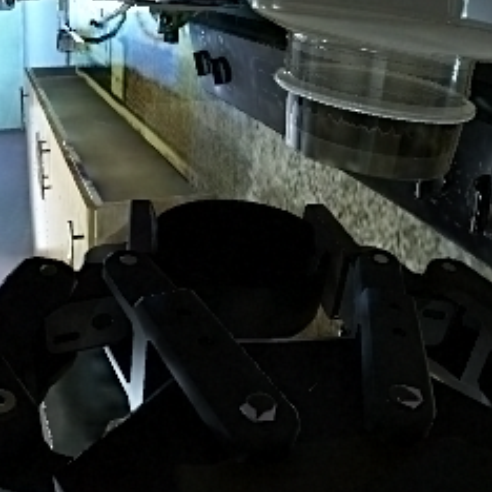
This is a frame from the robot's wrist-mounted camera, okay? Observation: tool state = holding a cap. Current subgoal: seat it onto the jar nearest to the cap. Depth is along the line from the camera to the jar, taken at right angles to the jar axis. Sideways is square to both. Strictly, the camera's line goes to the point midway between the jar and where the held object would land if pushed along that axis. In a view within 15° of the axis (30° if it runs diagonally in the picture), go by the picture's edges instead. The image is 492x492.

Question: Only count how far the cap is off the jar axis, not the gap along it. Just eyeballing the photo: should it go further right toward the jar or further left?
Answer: It should go further right.
